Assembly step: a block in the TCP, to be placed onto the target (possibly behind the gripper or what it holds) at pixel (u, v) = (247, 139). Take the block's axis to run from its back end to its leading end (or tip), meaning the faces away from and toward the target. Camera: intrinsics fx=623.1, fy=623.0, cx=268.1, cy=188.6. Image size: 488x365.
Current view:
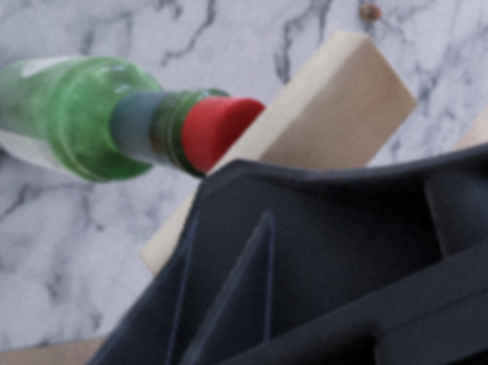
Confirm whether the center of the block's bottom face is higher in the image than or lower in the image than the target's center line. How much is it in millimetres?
6.8 mm lower
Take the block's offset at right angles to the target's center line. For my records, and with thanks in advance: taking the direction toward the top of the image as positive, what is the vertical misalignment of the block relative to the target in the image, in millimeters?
-6.8 mm
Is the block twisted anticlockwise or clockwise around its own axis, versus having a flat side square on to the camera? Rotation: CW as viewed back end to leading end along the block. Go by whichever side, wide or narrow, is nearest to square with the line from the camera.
Clockwise
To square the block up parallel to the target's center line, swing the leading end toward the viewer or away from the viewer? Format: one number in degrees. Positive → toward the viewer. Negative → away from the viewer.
11
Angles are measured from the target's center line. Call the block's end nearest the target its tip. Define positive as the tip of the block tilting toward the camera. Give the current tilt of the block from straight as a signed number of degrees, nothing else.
-11
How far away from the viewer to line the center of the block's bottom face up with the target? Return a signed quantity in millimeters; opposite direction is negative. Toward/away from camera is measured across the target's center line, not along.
0.6
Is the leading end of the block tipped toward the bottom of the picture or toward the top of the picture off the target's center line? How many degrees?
10° up
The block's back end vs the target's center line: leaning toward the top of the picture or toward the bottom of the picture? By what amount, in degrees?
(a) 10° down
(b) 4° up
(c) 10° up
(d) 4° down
a
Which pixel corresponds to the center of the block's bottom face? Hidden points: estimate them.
(268, 169)
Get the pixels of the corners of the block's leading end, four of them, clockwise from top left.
(334, 28), (386, 94), (205, 304), (136, 253)
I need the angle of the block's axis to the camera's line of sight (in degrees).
30
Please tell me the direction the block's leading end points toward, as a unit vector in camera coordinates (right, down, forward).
[-0.44, -0.29, 0.85]
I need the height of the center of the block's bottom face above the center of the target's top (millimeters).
11.9
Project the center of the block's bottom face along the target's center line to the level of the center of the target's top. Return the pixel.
(241, 164)
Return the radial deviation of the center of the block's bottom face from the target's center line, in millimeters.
6.8
